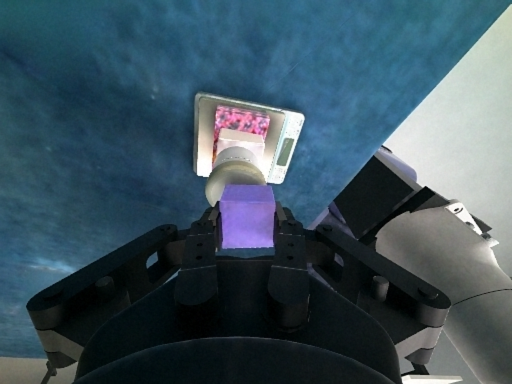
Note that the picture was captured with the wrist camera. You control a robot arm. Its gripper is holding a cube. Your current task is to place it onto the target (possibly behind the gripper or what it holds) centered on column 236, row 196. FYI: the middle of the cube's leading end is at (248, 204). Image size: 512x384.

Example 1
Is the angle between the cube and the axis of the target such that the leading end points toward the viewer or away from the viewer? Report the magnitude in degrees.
away, 15°
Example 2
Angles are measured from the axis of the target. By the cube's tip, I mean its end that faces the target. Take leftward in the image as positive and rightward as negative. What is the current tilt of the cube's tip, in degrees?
-3°
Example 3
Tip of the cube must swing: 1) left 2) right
1
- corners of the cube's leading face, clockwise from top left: (224, 184), (271, 183), (270, 222), (227, 222)
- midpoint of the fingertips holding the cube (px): (248, 215)
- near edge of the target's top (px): (235, 172)
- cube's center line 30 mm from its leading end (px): (248, 222)
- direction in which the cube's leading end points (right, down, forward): [-0.02, -0.38, 0.92]
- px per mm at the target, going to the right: 1.1
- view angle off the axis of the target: 39°
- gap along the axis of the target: 11 mm
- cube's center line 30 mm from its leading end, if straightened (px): (250, 231)
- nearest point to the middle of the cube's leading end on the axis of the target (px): (236, 203)
